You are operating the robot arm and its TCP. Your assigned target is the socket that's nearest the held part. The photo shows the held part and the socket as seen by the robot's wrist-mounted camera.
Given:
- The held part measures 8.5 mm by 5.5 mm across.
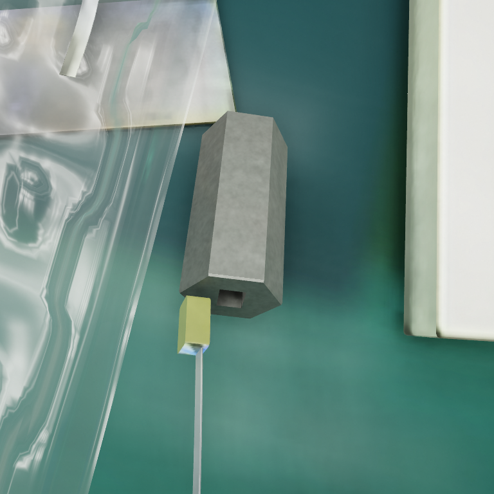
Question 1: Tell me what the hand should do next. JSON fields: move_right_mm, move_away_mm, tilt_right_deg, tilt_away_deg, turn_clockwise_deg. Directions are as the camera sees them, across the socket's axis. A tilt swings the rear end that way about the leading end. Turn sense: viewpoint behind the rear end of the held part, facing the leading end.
{"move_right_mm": 8.4, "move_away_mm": 3.3, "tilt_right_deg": -5, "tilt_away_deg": -1, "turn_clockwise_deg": -11}

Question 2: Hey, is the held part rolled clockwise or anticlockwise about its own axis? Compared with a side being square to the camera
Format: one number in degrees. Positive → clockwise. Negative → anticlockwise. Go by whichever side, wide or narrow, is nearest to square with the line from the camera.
12
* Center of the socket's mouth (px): (230, 299)
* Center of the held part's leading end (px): (195, 302)
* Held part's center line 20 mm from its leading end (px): (191, 389)
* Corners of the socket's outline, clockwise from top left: (219, 289), (246, 292), (241, 308), (216, 305)
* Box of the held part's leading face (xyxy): [179, 293, 211, 310]
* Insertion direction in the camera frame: [0.07, -0.86, 0.51]
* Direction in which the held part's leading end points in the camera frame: [-0.01, -0.87, 0.49]
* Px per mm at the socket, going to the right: 4.1
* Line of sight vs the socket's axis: 65 degrees
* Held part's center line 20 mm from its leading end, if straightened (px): (183, 388)
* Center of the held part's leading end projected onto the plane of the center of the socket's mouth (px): (196, 289)
